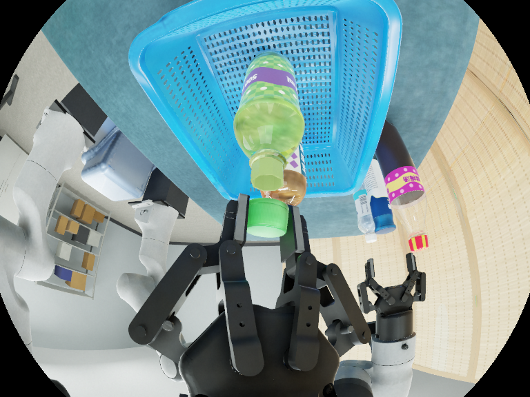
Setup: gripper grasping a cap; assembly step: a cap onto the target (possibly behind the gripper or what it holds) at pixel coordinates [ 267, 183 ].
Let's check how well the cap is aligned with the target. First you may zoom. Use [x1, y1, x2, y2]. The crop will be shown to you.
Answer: [210, 170, 310, 270]
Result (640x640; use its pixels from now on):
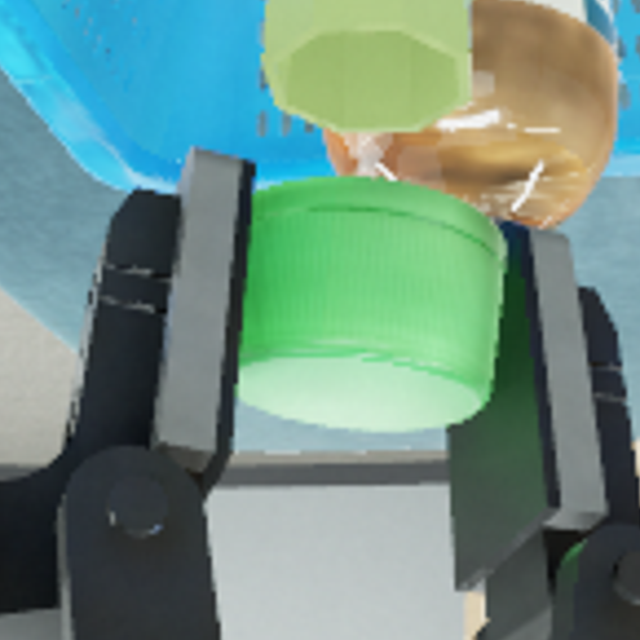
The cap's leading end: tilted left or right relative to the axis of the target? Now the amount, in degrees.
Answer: right, 3°
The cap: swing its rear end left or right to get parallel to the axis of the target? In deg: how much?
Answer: right, 3°
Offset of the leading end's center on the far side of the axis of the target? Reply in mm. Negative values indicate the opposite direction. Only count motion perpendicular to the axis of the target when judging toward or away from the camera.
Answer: +2.5
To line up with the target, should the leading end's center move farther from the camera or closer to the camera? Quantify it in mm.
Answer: closer, 2.5 mm
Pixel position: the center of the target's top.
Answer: [368, 83]
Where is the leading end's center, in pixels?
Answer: [367, 237]
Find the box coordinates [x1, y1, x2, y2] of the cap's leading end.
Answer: [230, 173, 505, 289]
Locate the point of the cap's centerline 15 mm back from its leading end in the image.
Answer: [354, 365]
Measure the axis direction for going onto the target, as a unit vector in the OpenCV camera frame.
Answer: [0.04, -0.88, 0.46]
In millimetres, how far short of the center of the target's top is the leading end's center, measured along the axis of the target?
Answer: 18.6 mm
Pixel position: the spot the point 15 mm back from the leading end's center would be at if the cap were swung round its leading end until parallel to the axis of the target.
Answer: [362, 365]
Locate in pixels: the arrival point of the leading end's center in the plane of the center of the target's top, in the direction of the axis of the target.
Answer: [371, 94]
